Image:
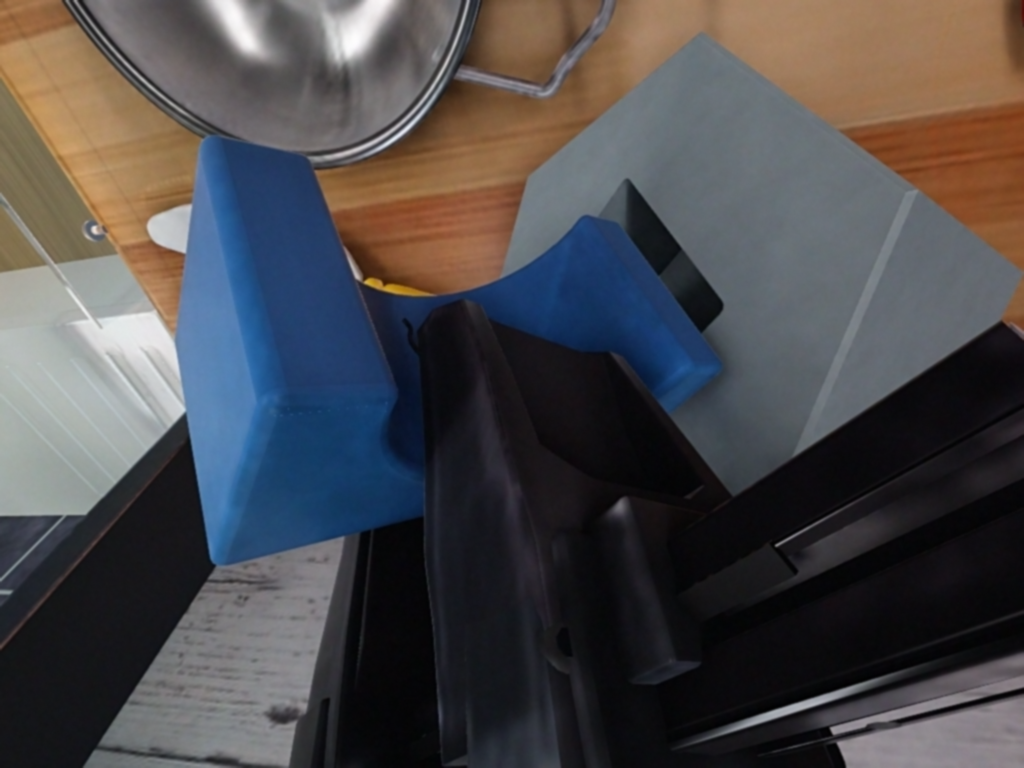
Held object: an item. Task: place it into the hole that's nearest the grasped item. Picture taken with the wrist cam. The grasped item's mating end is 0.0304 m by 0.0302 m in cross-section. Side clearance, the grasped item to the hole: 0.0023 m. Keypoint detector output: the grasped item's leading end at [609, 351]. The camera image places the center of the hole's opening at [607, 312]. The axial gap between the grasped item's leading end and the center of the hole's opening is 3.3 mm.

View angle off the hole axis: 47.8°
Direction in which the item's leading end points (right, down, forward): [0.75, -0.05, 0.65]
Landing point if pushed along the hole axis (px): [623, 354]
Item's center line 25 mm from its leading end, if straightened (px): [480, 326]
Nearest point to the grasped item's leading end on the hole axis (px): [593, 309]
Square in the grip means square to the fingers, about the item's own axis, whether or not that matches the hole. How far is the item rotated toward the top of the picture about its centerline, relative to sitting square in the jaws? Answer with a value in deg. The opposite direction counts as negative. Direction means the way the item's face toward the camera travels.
-1.5
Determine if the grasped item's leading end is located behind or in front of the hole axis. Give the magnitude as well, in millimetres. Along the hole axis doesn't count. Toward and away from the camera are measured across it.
In front, 6.4 mm
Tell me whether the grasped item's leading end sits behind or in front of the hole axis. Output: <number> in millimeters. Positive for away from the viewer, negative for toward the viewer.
-6.4
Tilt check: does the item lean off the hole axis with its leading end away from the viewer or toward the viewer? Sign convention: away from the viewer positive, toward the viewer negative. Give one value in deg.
+9.0
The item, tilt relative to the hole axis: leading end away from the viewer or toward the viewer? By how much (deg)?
Away, 9.0°
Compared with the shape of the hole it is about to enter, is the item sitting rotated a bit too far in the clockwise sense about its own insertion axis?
Yes
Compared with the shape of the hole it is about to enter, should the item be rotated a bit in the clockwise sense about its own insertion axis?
No
